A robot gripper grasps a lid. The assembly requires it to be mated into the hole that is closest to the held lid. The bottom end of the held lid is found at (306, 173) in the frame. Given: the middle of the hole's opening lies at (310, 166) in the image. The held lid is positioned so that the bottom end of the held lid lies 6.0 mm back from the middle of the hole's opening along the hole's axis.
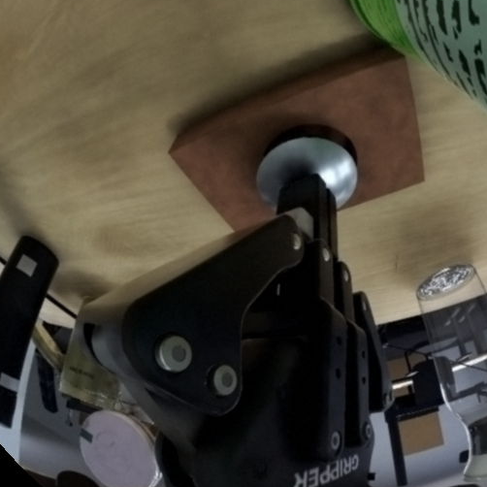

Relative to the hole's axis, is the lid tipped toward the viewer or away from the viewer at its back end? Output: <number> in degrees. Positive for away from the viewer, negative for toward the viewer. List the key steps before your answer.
If it were straight, the lid would be seen about 39° from end-on
It's seen about 36° from end-on
Its back end leans 39 - 36 = 3° toward the viewer, so its leading end points away from the viewer
=> -3
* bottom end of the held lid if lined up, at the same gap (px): (311, 173)
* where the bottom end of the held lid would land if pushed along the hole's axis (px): (305, 166)
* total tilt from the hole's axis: 3°
